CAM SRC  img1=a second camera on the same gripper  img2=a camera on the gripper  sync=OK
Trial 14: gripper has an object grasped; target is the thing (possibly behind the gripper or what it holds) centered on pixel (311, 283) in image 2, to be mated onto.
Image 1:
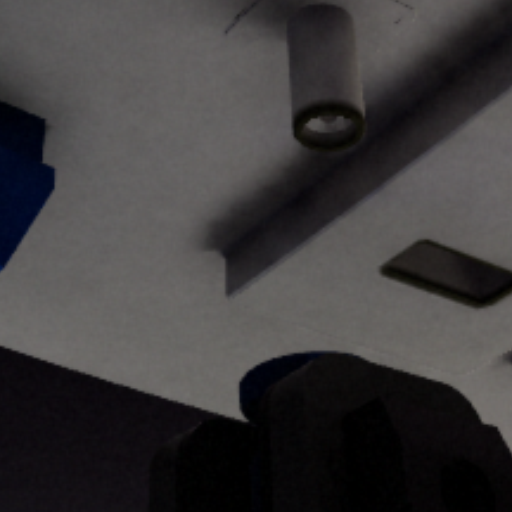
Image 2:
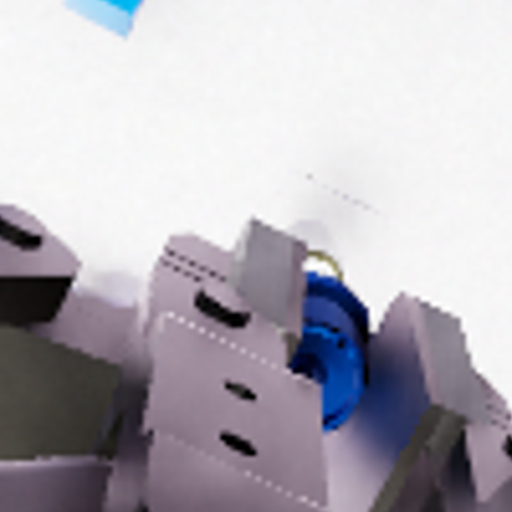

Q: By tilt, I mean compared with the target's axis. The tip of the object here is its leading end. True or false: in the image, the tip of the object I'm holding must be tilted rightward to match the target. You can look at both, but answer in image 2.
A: False
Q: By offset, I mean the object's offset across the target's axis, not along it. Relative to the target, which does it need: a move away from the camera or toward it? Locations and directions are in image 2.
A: away
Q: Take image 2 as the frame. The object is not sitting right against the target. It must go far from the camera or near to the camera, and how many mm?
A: Far from the camera, by 3.6 mm.
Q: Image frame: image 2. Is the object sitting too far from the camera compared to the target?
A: No
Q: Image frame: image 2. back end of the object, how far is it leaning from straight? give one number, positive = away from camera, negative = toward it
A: +3.2°
